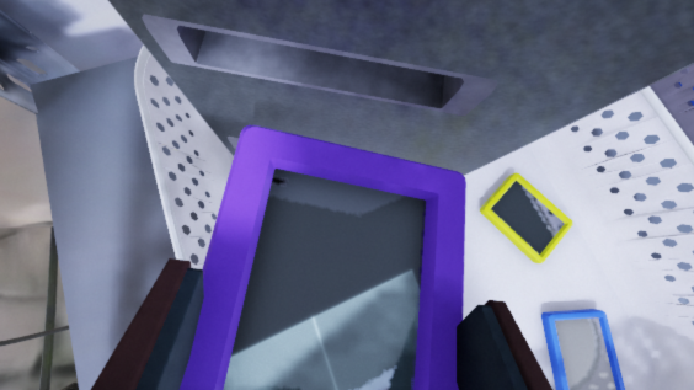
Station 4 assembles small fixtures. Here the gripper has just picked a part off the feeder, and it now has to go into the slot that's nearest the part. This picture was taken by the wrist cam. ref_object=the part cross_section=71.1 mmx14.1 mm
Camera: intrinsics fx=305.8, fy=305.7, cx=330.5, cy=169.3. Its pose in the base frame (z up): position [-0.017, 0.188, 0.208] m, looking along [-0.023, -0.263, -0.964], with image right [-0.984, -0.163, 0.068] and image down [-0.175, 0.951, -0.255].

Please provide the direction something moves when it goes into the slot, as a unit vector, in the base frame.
[0.00, -1.00, 0.00]
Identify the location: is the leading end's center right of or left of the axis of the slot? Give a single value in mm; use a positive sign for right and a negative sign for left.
14
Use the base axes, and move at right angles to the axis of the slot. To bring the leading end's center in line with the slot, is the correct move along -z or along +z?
+z
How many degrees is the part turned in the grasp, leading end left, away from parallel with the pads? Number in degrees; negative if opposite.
-2
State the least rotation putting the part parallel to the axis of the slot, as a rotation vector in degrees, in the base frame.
[-3, 0, 0]
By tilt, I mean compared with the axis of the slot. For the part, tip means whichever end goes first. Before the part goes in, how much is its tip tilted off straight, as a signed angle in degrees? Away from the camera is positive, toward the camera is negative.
+3°
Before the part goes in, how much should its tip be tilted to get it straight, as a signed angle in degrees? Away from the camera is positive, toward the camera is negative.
-3°
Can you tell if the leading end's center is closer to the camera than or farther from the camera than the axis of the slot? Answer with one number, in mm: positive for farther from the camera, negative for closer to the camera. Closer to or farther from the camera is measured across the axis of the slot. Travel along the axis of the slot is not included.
20
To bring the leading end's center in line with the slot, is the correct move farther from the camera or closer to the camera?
closer
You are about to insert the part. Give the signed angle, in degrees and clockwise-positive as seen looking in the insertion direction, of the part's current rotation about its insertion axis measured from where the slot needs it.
+7°
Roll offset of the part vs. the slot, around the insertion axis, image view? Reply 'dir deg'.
cw 7
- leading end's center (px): (355, 154)
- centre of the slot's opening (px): (320, 70)
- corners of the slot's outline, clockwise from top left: (172, 24), (468, 79), (441, 108), (196, 63)
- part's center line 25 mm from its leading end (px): (344, 232)
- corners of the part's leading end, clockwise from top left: (243, 118), (469, 171), (444, 182), (246, 137)
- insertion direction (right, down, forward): [0.16, -0.95, 0.26]
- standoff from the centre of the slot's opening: 15 mm
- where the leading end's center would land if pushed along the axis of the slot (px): (362, 113)
